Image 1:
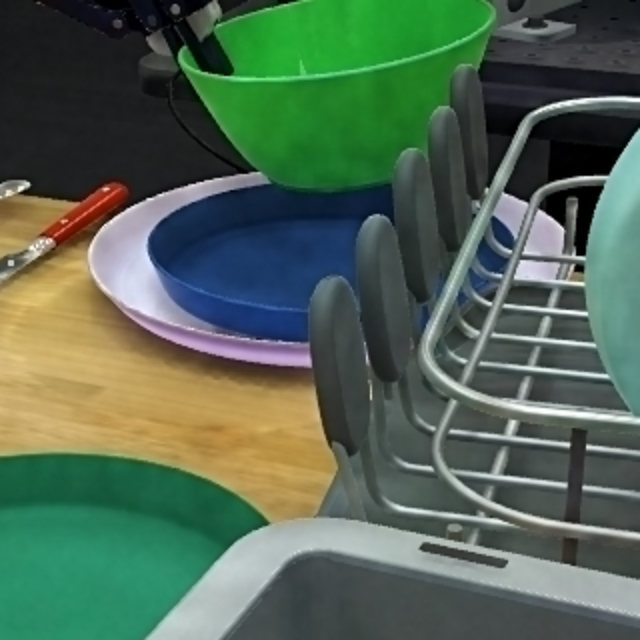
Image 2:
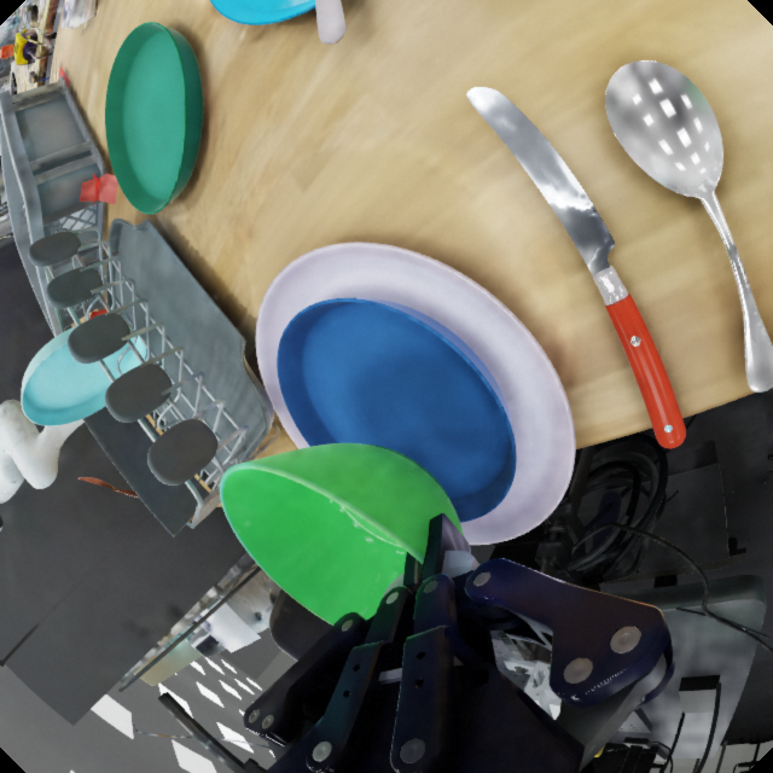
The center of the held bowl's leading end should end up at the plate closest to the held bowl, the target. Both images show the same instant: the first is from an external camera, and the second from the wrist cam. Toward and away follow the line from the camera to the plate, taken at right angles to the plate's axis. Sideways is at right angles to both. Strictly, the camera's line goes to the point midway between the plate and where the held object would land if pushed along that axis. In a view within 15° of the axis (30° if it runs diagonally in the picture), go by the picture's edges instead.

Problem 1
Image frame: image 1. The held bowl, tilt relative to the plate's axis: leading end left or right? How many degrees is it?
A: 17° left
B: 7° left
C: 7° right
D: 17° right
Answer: C
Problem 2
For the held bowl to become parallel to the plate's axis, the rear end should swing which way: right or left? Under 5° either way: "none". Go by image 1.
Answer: right
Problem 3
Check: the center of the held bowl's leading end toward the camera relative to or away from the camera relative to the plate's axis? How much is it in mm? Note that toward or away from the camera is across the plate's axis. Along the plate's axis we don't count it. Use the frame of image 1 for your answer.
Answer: away, 33 mm
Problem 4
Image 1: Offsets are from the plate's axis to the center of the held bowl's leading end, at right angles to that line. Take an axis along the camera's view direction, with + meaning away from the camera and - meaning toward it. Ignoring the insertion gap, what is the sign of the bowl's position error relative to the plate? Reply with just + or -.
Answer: +
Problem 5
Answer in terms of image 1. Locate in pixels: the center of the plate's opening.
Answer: (330, 240)
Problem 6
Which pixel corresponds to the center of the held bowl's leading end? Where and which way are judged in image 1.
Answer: (350, 163)
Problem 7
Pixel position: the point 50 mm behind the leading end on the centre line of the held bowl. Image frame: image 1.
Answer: (338, 69)
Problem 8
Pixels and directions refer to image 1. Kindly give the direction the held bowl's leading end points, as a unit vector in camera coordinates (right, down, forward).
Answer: [0.16, 0.90, 0.41]
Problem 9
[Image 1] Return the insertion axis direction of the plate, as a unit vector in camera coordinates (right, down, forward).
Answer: [0.04, 0.90, 0.43]
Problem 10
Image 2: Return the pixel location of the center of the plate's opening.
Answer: (379, 431)
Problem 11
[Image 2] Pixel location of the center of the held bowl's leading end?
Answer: (390, 498)
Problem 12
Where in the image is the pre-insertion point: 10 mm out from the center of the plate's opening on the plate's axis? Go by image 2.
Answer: (371, 440)
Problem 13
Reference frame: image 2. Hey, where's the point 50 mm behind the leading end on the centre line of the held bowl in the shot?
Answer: (348, 556)
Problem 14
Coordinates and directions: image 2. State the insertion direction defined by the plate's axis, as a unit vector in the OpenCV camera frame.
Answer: [0.52, -0.54, 0.67]
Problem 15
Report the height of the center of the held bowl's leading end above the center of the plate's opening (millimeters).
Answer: 30 mm
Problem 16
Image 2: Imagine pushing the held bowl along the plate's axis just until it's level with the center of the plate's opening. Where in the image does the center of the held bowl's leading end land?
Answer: (412, 467)
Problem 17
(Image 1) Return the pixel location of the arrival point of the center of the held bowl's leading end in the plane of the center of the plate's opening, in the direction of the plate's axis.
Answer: (349, 218)
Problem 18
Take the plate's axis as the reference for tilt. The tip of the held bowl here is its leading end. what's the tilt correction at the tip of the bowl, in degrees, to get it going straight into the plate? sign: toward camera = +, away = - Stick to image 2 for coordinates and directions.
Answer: +7°
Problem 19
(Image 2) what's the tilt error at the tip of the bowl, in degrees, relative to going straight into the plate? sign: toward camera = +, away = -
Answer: -7°
